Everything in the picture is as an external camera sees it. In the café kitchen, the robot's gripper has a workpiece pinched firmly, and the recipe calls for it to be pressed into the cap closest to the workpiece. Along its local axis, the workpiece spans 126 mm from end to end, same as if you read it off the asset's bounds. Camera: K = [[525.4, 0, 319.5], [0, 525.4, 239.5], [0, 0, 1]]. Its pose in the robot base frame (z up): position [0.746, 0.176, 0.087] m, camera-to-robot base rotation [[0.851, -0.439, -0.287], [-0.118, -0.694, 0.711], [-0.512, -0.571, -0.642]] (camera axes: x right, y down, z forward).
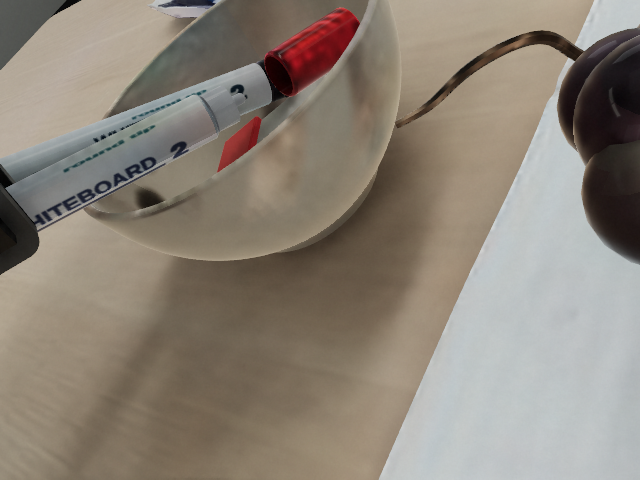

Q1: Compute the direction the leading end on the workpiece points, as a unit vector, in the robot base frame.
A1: [0.84, 0.45, -0.30]
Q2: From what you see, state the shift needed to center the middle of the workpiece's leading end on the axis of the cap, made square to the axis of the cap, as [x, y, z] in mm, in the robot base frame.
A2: [-0.1, -0.2, -0.6]
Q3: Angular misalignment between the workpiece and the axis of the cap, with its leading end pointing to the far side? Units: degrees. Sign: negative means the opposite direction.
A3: -5
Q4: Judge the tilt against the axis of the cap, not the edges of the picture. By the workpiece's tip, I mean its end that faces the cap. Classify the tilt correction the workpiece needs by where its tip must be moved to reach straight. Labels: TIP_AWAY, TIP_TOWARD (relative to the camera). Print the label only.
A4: TIP_AWAY
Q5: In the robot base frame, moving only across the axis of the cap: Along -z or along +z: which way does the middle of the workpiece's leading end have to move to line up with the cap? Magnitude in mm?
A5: 1 mm -z
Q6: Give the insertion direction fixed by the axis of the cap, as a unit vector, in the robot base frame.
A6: [0.79, 0.56, -0.24]
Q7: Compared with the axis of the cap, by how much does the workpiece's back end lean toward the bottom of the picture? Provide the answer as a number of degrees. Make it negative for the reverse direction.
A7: -6
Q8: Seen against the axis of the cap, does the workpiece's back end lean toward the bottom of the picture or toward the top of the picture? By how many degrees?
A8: 6 deg up
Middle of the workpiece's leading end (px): x=244, y=96
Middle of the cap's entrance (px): x=278, y=76
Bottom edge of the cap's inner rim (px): x=290, y=94
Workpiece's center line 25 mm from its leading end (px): x=169, y=135
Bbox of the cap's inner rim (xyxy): [265, 56, 292, 94]
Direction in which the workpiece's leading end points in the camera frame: [0.81, -0.51, 0.27]
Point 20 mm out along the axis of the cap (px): x=227, y=110
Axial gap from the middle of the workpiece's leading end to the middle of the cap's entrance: 13 mm
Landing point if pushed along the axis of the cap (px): x=278, y=74
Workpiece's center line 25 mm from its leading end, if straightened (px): x=175, y=142
